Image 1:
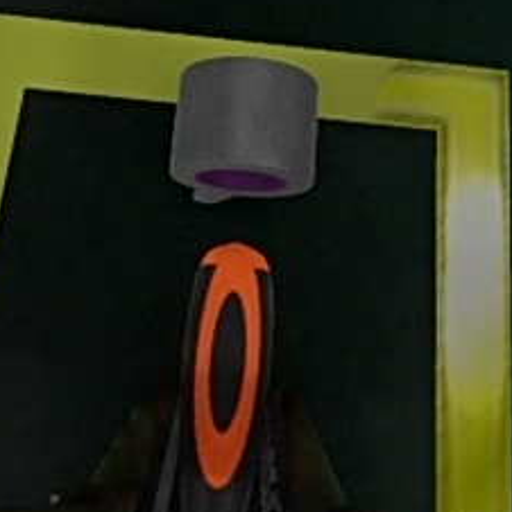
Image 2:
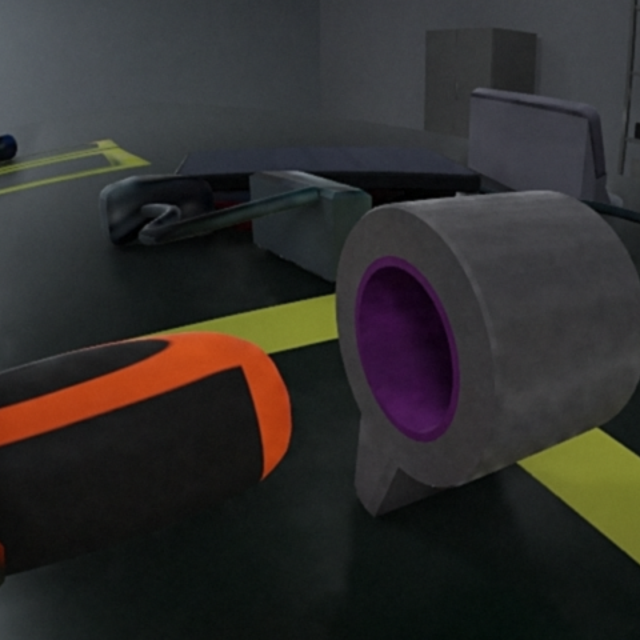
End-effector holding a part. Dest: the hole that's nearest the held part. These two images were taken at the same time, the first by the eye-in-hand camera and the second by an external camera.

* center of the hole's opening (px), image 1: (241, 181)
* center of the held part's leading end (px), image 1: (237, 243)
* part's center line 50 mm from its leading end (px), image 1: (219, 441)
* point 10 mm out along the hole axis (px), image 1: (238, 217)
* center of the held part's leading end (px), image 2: (288, 393)
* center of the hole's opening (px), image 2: (401, 350)
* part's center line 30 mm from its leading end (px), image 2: (48, 461)
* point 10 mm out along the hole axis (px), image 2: (334, 367)
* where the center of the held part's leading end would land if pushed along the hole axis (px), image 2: (402, 362)
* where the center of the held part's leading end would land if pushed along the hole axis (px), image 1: (242, 182)
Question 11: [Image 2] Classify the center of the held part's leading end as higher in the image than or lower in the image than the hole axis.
lower
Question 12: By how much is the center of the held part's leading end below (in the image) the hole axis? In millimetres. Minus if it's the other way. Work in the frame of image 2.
+1.6
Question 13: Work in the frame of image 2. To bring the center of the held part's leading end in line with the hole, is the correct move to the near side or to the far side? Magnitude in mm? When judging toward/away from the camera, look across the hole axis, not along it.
near side, 0.5 mm
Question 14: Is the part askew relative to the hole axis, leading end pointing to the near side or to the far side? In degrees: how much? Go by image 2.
0 degrees
